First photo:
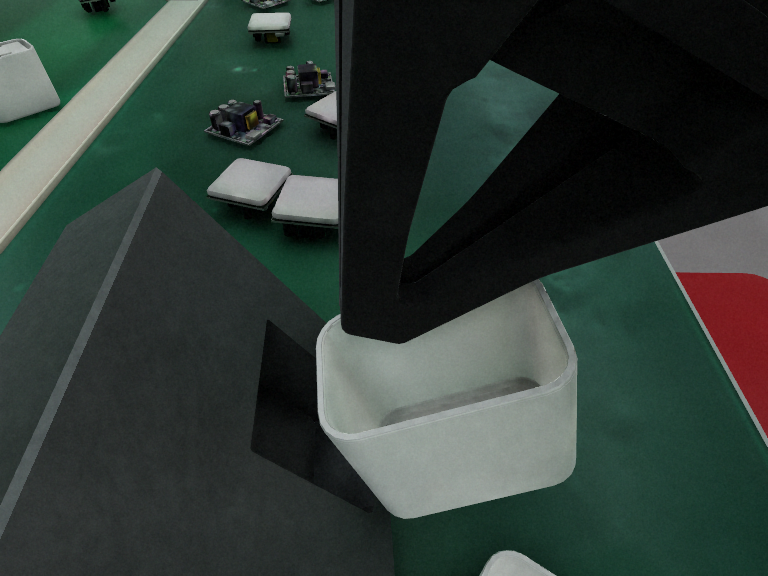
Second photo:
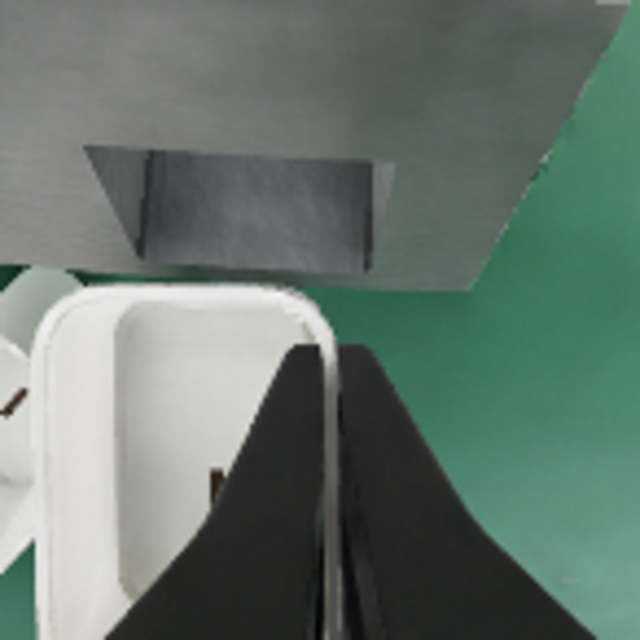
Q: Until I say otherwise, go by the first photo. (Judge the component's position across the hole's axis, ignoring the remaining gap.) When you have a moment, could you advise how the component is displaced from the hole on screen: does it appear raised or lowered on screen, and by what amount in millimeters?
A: Lowered, 4 mm
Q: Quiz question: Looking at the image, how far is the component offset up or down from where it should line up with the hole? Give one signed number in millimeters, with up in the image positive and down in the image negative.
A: -4 mm
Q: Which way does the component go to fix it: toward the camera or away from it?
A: Away from the camera, 3 mm.
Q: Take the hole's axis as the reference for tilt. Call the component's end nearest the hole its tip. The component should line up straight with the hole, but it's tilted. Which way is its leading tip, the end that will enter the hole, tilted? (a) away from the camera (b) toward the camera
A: b
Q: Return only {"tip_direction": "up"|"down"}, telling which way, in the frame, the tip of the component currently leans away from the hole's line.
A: {"tip_direction": "up"}
